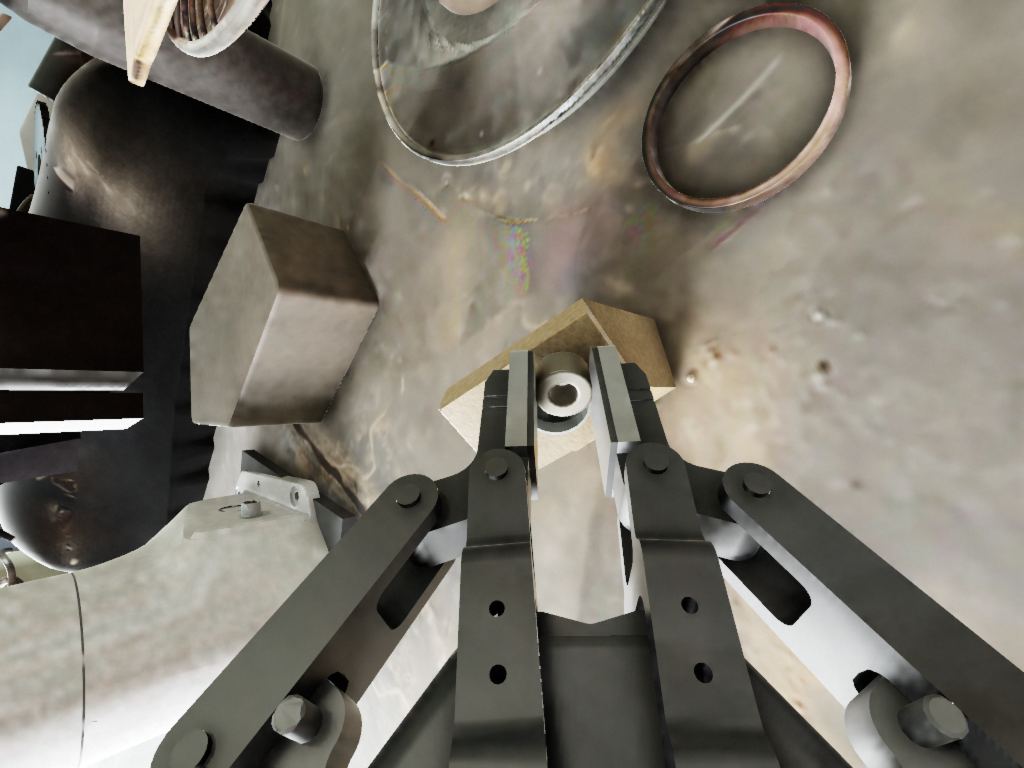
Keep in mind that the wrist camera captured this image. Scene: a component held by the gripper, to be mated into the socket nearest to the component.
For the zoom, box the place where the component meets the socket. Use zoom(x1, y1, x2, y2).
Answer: zoom(440, 250, 670, 480)
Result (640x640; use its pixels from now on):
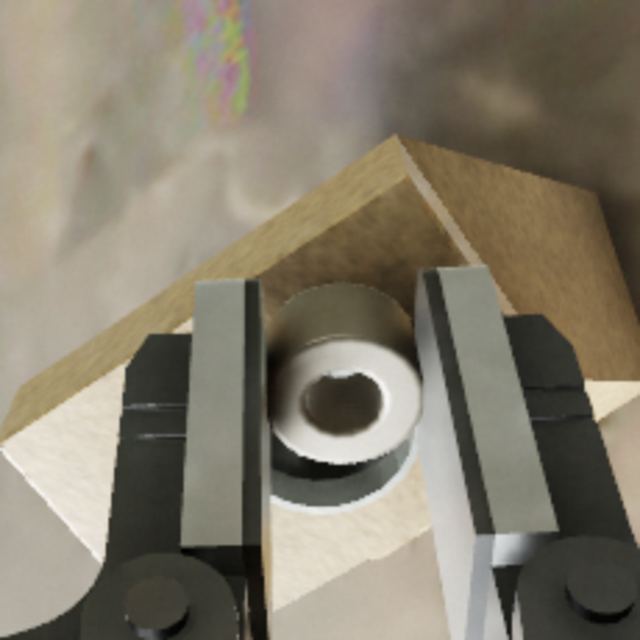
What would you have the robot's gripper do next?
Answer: Tilt the component's rear end 10° nearer to the camera, pivoting on its leading end. Move the component 0.3 cm to the left and 1.2 cm further from the camera. Then push it straight in.
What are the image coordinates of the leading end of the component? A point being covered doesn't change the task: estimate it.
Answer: (338, 345)
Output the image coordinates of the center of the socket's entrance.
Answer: (321, 427)
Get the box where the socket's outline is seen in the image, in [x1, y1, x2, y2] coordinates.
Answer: [228, 342, 415, 507]
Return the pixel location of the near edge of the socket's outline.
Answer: (315, 342)
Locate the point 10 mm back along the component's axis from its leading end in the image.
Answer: (344, 399)
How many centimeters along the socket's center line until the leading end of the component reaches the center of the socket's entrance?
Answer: 0.3 cm
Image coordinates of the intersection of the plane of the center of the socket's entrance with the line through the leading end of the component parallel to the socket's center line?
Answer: (337, 334)
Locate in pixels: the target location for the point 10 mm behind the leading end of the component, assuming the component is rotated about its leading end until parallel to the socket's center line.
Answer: (341, 385)
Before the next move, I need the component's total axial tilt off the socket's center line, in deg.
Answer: 10°
